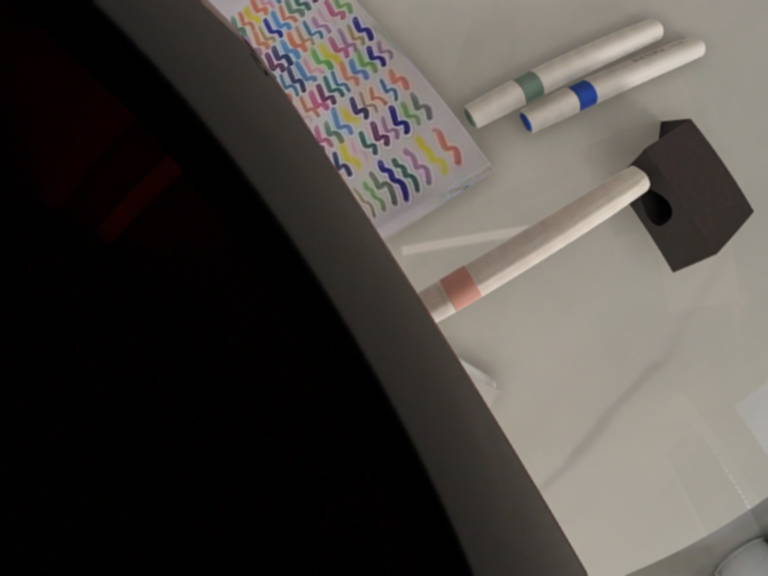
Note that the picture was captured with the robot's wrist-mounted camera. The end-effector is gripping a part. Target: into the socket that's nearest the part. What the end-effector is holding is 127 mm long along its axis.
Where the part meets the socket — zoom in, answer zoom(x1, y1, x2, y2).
zoom(540, 90, 720, 270)
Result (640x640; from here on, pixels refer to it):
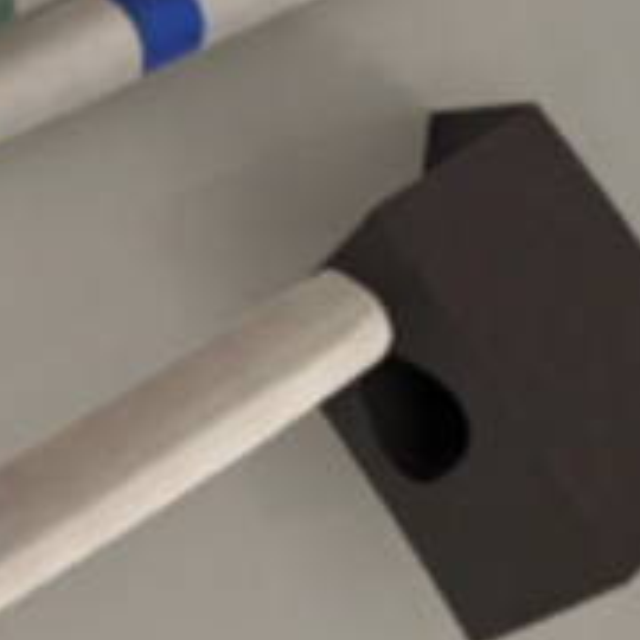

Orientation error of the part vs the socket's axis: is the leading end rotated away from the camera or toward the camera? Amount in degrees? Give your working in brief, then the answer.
If it were straight, the part would be seen about 47° from end-on
It's seen about 58° from end-on
Its rear end leans 58 - 47 = 11° away from the camera, so its leading end points toward the camera
=> Toward, 11°

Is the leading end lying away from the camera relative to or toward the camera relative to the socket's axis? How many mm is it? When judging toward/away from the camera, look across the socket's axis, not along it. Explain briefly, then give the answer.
Leading end at (359, 314), socket at (412, 418)
Gap along the axis ≈ 10.9 mm
Pushed straight in, it lands at (408, 279)
Its miss has a component of 74.8 px toward the camera
Scale that way ≈ 5.14 px/mm
Offset = 74.8 / 5.14 = 14.6 mm
=> Toward, 14.6 mm
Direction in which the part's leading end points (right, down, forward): [0.85, -0.50, -0.16]
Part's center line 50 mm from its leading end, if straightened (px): (69, 513)
